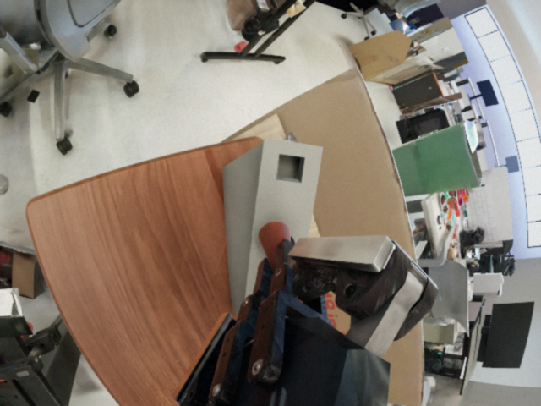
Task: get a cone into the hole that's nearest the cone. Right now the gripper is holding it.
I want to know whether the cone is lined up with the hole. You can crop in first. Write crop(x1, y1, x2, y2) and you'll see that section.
crop(210, 160, 330, 280)
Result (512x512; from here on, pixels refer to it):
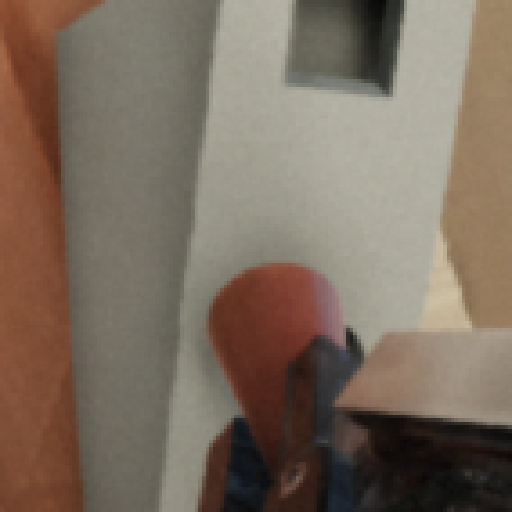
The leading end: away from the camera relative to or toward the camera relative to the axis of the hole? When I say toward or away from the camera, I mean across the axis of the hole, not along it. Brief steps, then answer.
Leading end at (275, 320), hole at (294, 374)
Gap along the axis ≈ 19.5 mm
Pushed straight in, it lands at (273, 288)
Its miss has a component of 87.8 px toward the camera
Scale that way ≈ 4.68 px/mm
Offset = 87.8 / 4.68 = 18.8 mm
Answer: Toward
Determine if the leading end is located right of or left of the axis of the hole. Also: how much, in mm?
Left, 2.8 mm
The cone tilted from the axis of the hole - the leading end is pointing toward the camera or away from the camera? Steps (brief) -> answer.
Leading end at (275, 320)
10 mm back along its center line: (284, 353)
If it were straight, that would be at (276, 339)
The difference has a component of 15.8 px away from the camera
At about 5.43 px/mm, that's 15.8 / 5.43 = 2.9 mm
Its back end leans asin(2.9 / 10) = 17° that way, so its leading end points toward the camera
Answer: Toward
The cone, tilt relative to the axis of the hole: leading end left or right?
Left
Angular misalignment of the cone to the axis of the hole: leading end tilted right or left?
Left
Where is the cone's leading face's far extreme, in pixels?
(277, 373)
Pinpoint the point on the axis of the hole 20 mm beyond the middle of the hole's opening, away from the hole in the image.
(298, 414)
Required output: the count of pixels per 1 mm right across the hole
4.9
